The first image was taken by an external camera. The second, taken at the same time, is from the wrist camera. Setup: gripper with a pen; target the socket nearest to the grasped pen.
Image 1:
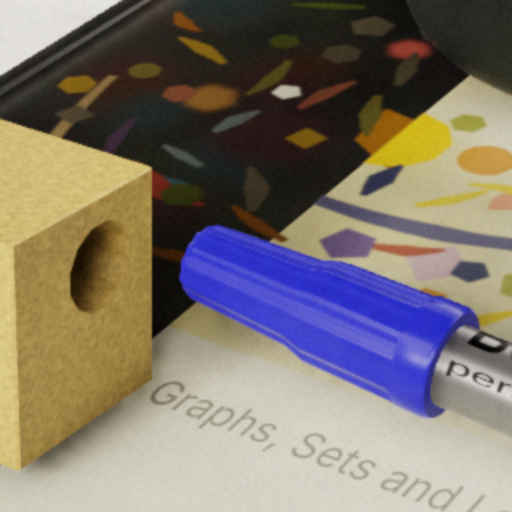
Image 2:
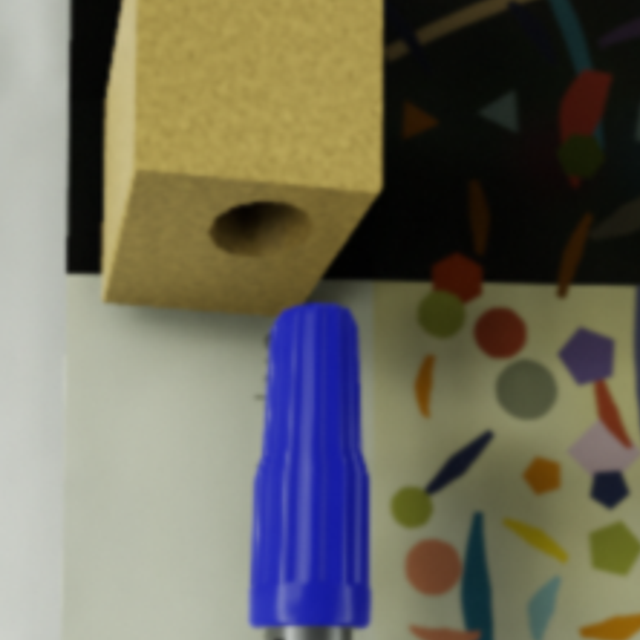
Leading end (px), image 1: (199, 258)
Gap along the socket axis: 15.1 mm
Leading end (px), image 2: (314, 316)
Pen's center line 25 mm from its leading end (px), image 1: (321, 310)
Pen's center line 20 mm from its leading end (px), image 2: (311, 441)
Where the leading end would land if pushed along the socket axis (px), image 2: (315, 225)
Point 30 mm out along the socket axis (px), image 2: (258, 410)

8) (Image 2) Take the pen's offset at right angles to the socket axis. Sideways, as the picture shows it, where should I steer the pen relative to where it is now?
Further left
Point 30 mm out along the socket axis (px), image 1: (242, 316)
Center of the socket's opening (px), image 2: (260, 230)
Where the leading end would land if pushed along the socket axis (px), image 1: (129, 235)

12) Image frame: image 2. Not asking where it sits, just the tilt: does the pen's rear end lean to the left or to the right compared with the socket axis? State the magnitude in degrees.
0 deg
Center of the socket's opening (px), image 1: (100, 267)

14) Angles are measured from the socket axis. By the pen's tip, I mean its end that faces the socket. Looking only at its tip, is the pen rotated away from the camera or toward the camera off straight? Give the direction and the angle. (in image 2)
Toward the camera, 5°

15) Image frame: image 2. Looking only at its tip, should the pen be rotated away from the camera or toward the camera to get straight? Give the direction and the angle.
Away from the camera, 5°
